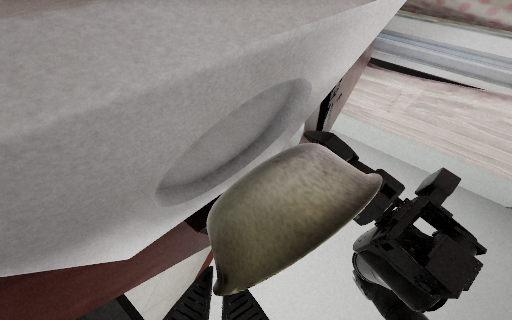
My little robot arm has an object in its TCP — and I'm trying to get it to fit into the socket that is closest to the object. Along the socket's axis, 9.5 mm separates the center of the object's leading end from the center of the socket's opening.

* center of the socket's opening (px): (241, 150)
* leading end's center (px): (256, 172)
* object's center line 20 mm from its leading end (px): (274, 198)
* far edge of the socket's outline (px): (250, 162)
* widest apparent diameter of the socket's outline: 196 px
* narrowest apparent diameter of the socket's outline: 52 px
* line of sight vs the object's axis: 83°
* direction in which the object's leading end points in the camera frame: [-0.56, -0.81, 0.18]
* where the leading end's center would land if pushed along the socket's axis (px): (247, 161)
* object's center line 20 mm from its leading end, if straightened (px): (276, 197)

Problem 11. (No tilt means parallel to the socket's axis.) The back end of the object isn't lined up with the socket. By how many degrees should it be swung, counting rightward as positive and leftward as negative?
+4°

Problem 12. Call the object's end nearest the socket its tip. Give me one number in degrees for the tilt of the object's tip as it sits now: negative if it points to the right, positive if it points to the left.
-4°

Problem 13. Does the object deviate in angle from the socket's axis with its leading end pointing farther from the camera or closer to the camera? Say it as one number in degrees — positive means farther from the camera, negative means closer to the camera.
+1

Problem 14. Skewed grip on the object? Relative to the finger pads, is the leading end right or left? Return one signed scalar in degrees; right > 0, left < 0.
-35

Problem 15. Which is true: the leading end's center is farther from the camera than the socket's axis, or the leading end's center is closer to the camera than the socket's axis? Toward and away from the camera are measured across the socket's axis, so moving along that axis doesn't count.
farther

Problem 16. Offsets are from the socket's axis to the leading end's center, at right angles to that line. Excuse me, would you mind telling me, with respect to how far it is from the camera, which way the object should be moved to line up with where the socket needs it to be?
Nearer the camera
